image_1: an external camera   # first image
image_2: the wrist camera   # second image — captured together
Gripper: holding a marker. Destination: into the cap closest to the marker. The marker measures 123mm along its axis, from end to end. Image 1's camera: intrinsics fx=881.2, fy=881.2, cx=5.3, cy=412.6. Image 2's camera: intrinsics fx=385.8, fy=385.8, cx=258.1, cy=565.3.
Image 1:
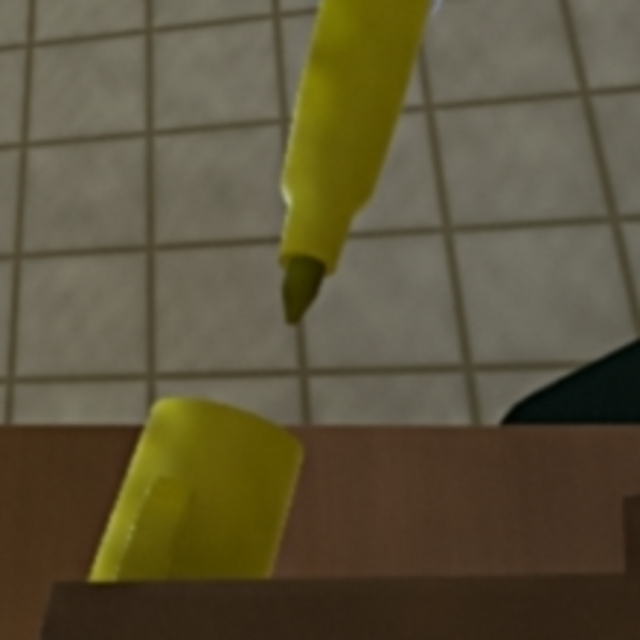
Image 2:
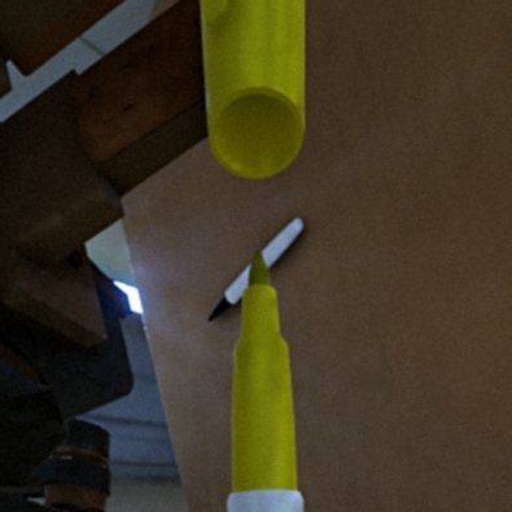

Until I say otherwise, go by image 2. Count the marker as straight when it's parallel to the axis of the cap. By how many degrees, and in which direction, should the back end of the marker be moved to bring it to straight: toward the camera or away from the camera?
3.3°, away from the camera
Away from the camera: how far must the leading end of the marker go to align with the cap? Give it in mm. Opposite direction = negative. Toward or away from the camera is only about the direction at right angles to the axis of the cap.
-3
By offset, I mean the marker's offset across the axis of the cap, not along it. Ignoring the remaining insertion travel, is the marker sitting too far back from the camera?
Yes.
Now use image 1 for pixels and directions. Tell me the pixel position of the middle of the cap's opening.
(225,431)
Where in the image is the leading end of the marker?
(291,323)
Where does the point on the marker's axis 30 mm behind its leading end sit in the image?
(362,51)
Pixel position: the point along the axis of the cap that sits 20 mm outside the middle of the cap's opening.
(288,235)
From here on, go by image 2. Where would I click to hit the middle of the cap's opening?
(256,138)
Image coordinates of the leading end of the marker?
(258,252)
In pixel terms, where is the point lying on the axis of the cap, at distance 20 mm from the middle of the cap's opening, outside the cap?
(260,295)
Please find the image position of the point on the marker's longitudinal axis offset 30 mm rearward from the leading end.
(263,455)
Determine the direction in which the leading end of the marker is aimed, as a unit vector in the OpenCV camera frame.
[-0.03, -1.00, -0.09]
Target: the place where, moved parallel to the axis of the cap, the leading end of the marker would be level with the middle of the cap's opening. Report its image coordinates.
(255,158)
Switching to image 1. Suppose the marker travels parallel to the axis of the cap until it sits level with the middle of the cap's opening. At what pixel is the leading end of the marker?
(252,447)
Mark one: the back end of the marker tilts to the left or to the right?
left
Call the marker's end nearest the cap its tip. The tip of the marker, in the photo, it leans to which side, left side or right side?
right
